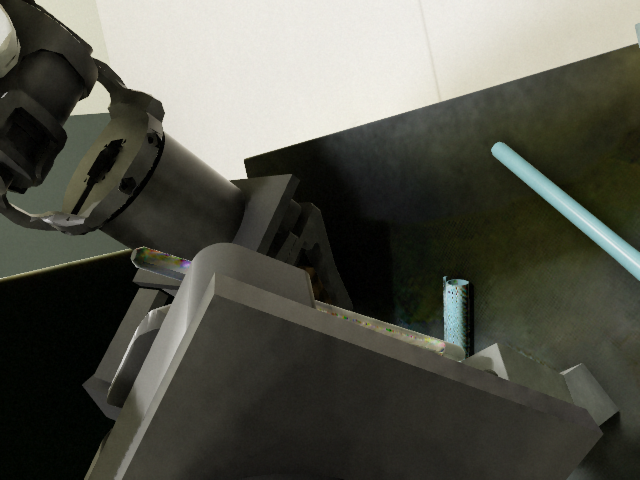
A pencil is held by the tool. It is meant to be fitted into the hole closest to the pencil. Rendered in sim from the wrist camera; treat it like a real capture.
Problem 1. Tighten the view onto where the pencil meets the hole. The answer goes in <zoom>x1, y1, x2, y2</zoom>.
<zoom>400, 310, 520, 430</zoom>
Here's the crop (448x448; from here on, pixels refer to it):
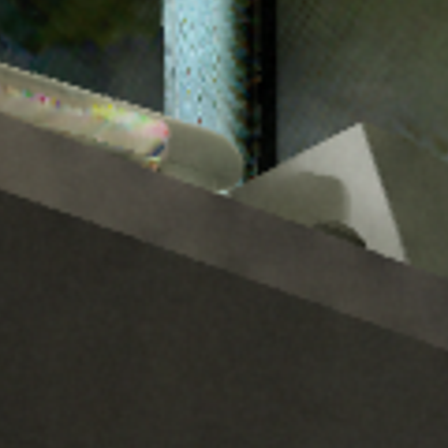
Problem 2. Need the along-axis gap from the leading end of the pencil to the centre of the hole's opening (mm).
18.9 mm
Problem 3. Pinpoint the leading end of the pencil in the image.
(226, 168)
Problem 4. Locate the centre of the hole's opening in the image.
(326, 270)
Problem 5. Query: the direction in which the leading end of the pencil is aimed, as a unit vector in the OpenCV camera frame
[0.77, 0.29, 0.57]
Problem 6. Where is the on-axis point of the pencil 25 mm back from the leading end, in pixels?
(55, 116)
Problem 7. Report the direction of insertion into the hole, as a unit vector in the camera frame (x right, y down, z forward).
[0.70, 0.36, 0.62]
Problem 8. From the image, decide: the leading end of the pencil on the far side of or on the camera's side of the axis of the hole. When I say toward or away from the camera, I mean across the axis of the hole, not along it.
far side
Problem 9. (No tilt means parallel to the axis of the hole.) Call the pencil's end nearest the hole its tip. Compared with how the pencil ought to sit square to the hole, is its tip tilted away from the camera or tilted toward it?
Toward it
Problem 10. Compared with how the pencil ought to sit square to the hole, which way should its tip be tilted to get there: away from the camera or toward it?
Away from the camera
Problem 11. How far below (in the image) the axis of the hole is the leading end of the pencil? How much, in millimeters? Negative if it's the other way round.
-5.4
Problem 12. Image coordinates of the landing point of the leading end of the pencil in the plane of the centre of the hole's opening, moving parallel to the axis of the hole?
(328, 214)
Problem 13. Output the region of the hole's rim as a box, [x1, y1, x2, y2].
[283, 221, 369, 319]
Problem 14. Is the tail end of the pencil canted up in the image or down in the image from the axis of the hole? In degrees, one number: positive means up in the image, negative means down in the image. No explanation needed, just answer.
-4.8
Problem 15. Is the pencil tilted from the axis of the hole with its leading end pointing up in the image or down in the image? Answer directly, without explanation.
up
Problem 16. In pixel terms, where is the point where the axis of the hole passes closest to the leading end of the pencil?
(222, 226)
